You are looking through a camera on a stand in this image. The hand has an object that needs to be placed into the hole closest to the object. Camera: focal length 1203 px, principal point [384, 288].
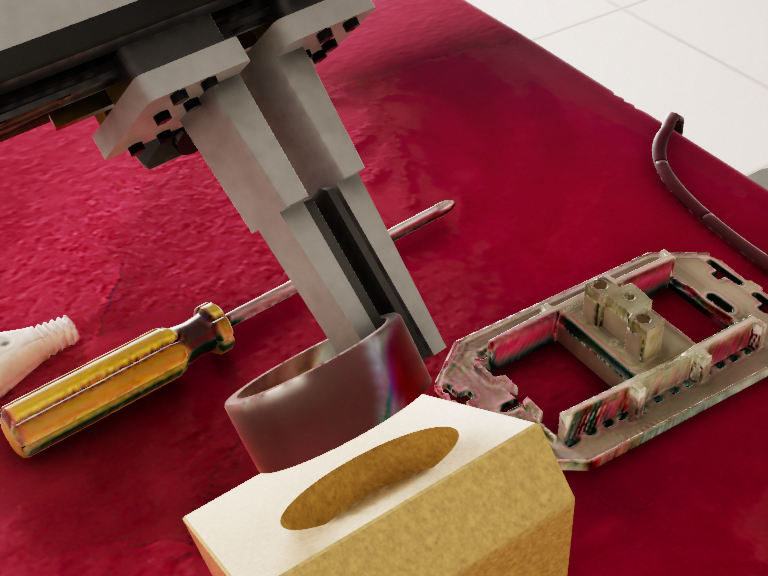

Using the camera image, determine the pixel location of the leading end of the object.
[345, 423]
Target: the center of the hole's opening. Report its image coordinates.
[369, 476]
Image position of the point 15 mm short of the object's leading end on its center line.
[315, 365]
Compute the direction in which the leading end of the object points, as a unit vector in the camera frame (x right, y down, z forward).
[0.45, 0.89, 0.09]
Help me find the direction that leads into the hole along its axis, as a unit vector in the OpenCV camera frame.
[0.43, 0.89, 0.14]
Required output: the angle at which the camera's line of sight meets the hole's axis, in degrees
74 degrees
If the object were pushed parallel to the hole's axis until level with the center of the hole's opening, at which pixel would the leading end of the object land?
[372, 478]
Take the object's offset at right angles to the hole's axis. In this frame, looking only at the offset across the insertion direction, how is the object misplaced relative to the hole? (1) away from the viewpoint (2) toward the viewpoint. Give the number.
2
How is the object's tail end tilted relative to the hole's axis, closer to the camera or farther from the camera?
Farther
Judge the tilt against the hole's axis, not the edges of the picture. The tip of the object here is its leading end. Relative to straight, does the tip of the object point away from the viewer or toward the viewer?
toward
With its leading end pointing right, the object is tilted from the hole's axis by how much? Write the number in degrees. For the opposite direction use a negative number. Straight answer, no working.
1
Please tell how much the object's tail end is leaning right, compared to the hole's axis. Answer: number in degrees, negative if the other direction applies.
-1
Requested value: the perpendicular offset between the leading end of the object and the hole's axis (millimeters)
3 mm
